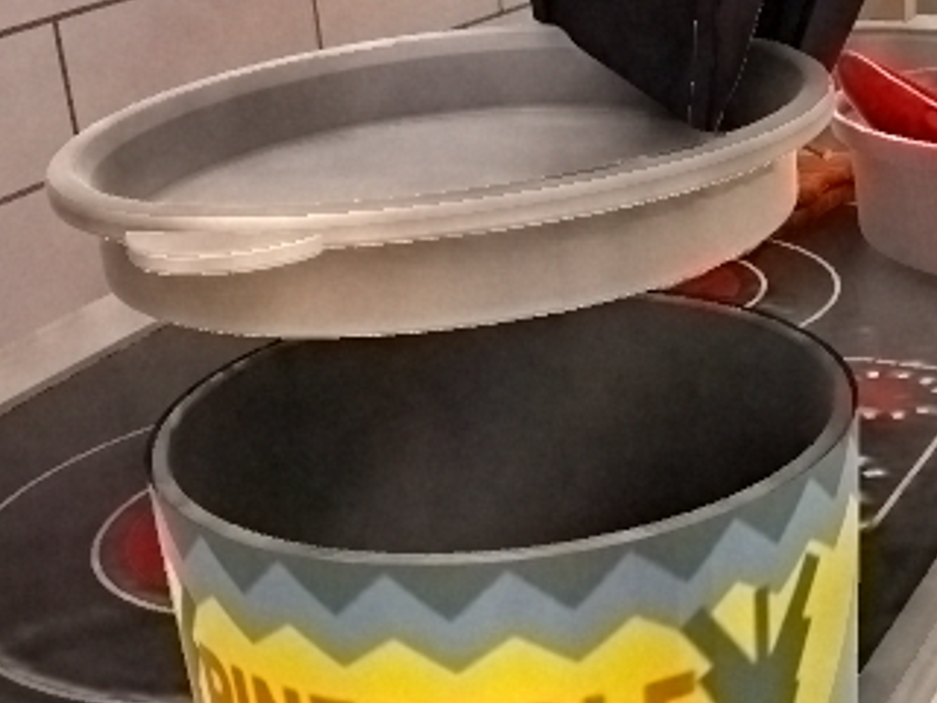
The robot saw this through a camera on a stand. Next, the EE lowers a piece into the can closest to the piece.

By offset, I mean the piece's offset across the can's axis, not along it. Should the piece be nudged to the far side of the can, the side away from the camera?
Yes
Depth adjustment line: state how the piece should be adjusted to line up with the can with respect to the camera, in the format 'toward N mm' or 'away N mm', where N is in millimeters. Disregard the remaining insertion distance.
away 1.1 mm
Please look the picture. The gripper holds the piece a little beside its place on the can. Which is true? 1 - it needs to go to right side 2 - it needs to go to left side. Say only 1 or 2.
1
